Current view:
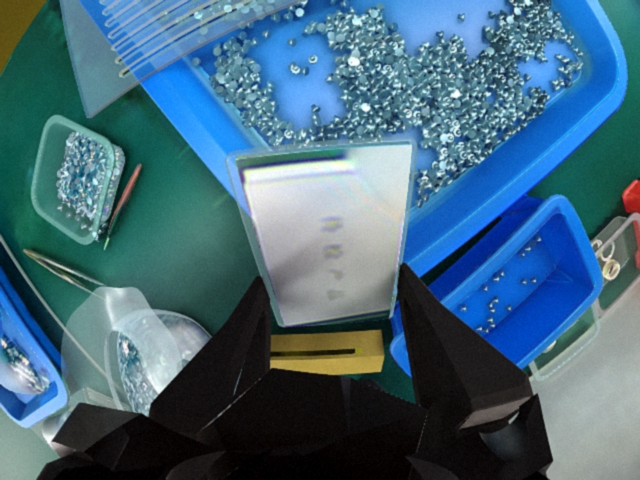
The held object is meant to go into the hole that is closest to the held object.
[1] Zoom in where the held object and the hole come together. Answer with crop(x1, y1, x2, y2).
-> crop(100, 80, 490, 470)
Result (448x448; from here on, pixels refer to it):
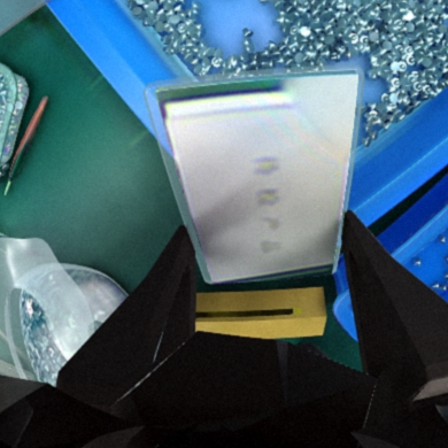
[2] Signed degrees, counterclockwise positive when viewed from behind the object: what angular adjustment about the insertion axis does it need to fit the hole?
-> -1.8
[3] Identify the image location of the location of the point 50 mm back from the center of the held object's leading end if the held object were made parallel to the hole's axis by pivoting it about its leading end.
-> [264, 208]
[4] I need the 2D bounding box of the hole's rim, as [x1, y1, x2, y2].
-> [186, 308, 293, 317]
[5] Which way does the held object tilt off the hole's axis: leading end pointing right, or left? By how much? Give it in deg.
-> left, 0.5°
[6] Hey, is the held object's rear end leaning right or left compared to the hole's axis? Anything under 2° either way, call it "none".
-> none
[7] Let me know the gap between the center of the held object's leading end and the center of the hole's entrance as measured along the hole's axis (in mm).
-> 45.6 mm
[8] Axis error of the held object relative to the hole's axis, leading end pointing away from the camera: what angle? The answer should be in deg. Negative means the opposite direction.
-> -1.4
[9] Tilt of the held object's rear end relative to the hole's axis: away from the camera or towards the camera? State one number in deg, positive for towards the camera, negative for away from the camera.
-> -1.4
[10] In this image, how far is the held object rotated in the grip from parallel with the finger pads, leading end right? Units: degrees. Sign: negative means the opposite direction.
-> -1.2
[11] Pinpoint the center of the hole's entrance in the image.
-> [239, 314]
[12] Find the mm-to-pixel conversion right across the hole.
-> 1.8
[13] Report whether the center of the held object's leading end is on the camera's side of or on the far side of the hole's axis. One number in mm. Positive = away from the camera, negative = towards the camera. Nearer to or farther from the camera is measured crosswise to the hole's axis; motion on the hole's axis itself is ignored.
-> -6.2
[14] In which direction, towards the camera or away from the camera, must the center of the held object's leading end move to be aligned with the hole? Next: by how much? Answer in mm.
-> away, 6.2 mm
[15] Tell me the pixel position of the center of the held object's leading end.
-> [270, 278]
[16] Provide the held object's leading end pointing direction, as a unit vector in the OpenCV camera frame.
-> [0.08, 0.70, 0.71]
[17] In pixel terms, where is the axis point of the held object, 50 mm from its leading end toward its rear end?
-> [264, 205]
